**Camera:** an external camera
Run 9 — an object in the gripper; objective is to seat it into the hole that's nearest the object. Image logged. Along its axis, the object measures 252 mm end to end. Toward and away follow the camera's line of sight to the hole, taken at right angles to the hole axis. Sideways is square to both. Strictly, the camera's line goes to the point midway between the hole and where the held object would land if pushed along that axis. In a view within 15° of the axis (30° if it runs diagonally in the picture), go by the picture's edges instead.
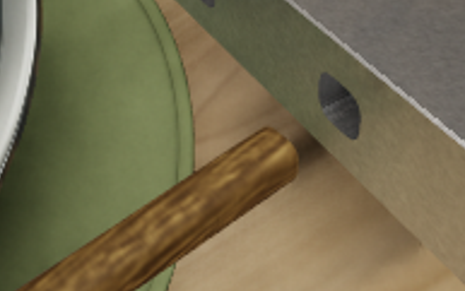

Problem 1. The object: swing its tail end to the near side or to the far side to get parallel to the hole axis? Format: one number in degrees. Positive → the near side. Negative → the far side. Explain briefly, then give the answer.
If it were straight, the object would be seen about 67° from end-on
It's seen about 62° from end-on
Its tail end leans 67 - 62 = 5° to the near side, so its leading end points to the far side
Answer: -5
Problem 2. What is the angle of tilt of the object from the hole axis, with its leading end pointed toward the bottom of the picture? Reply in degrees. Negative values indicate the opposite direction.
-5
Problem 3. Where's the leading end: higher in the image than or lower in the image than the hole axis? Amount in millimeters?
lower, 1.7 mm
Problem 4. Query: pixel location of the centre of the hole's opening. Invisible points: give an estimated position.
(338, 106)
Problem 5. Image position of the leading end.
(282, 150)
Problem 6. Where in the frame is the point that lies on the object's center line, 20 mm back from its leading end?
(165, 229)
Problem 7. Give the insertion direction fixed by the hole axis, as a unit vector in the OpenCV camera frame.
[0.85, -0.36, 0.39]
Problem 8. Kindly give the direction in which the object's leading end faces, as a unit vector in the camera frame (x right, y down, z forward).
[0.78, -0.40, 0.49]
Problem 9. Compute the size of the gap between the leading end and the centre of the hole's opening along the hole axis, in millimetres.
11.8 mm
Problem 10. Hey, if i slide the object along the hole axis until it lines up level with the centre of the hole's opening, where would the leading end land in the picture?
(349, 114)
